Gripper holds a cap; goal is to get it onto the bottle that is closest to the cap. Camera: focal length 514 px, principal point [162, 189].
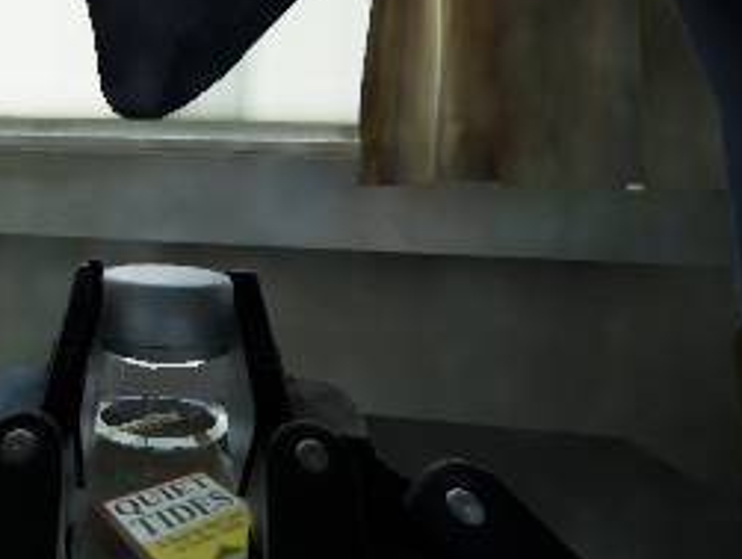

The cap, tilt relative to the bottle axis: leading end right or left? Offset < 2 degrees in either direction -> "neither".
neither
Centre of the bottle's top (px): [161, 349]
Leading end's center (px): [164, 341]
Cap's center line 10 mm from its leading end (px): [166, 293]
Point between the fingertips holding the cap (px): [164, 299]
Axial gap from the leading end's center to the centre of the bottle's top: 1.9 mm
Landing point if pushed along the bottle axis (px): [163, 350]
